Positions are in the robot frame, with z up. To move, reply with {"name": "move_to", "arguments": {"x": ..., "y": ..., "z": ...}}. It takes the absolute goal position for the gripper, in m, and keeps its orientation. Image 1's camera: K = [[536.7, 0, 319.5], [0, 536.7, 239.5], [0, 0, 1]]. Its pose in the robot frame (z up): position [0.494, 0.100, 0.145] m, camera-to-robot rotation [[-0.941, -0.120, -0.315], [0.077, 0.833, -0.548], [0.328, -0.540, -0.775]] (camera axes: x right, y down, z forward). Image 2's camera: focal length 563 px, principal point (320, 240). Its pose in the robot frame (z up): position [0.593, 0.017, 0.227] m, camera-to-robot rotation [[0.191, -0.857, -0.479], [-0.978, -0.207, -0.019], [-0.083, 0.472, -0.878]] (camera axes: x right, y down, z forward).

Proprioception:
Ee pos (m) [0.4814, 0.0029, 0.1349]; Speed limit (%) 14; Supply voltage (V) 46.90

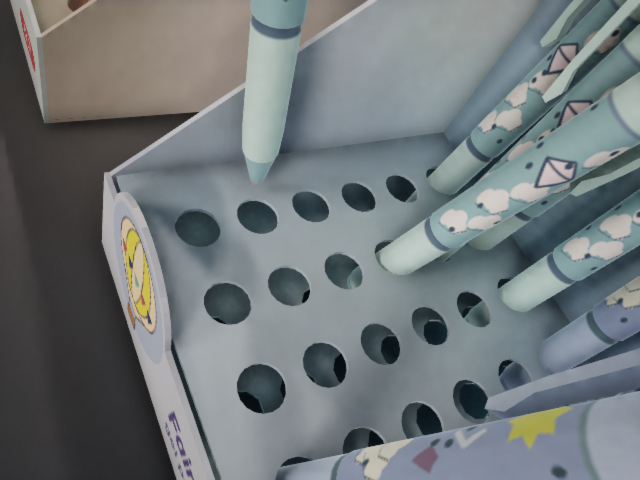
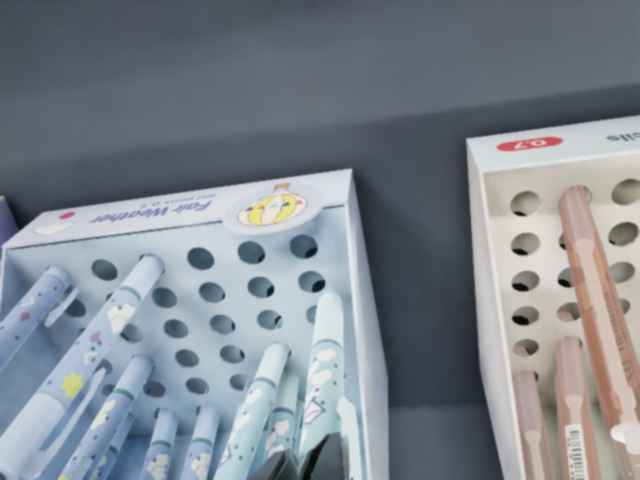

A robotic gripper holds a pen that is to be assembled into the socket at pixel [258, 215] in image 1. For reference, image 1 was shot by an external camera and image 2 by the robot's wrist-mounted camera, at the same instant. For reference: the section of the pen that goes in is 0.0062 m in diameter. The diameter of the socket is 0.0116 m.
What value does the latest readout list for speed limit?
14%

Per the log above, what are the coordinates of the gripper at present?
[0.4814, 0.0029, 0.1349]

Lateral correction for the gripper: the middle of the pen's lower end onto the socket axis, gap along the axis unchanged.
{"name": "move_to", "arguments": {"x": 0.4801, "y": 0.0111, "z": 0.1349}}
